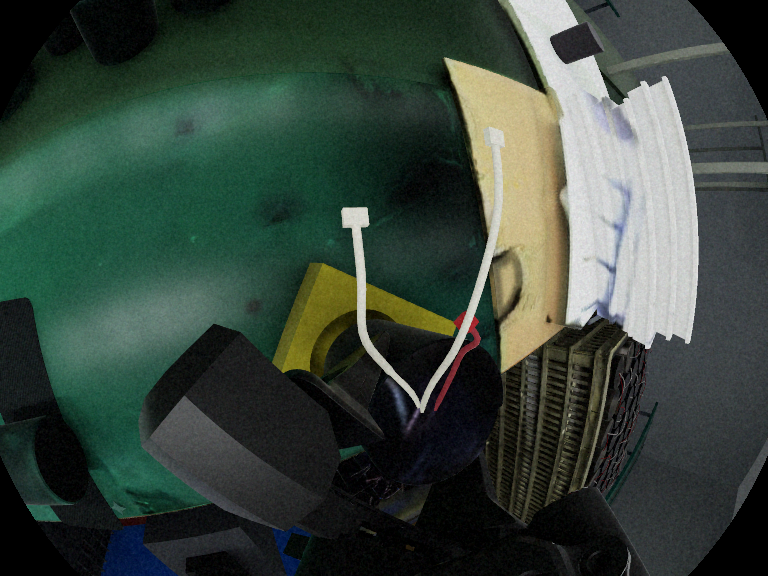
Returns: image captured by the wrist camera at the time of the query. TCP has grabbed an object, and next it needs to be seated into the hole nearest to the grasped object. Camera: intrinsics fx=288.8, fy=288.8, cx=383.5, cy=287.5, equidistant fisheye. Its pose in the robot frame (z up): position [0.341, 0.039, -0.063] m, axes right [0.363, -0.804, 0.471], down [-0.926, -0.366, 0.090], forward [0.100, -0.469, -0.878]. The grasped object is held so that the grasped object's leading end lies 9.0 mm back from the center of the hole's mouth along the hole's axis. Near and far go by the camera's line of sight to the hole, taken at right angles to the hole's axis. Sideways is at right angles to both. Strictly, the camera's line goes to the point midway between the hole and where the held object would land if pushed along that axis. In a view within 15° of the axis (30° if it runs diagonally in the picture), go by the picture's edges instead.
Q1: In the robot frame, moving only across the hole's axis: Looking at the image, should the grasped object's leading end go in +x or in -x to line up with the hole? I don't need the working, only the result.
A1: +x
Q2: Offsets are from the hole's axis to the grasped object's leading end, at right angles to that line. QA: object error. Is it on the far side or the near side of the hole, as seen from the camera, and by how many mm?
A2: Far side, 6.1 mm
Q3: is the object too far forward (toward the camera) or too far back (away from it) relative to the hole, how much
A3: too far back, 6.1 mm
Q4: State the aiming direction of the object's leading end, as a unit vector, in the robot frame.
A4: [-0.06, -0.15, -0.99]
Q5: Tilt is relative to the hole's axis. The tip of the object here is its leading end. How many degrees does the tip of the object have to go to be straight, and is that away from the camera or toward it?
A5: 9°, toward the camera
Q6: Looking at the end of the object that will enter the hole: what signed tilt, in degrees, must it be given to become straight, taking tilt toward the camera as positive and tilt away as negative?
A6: 9°
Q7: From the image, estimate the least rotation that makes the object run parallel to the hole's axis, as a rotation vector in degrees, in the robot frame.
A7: [9, -3, 0]
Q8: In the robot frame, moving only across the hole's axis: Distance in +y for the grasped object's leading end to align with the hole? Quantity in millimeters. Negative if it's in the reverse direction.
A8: +6.0
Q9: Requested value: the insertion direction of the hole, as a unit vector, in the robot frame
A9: [0.00, 0.00, -1.00]
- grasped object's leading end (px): (372, 368)
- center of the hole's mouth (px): (361, 361)
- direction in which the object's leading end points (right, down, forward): [-0.37, 0.02, 0.93]
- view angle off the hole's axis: 31 deg
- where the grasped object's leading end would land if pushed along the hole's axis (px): (367, 365)
